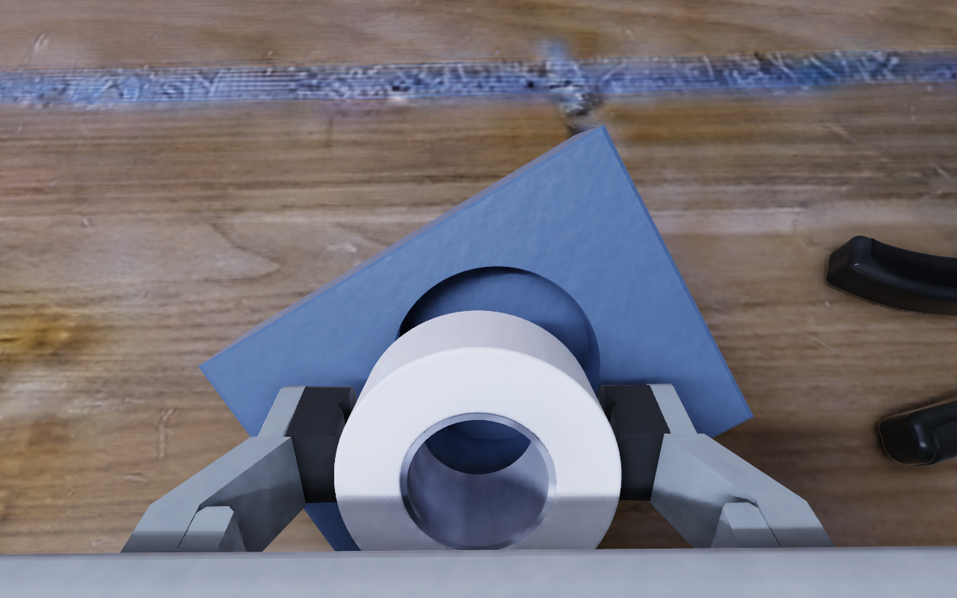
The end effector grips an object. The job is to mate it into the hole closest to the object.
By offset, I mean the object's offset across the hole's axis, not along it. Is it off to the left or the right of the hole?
left

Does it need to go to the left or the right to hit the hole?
right

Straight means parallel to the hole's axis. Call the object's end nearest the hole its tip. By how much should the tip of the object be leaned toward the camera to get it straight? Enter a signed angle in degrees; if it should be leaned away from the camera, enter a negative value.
-2°

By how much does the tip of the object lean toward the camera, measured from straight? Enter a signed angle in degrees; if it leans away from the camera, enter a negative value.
2°

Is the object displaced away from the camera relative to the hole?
Yes

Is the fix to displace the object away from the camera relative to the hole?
No

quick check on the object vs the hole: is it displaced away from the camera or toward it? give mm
away from the camera, 5 mm
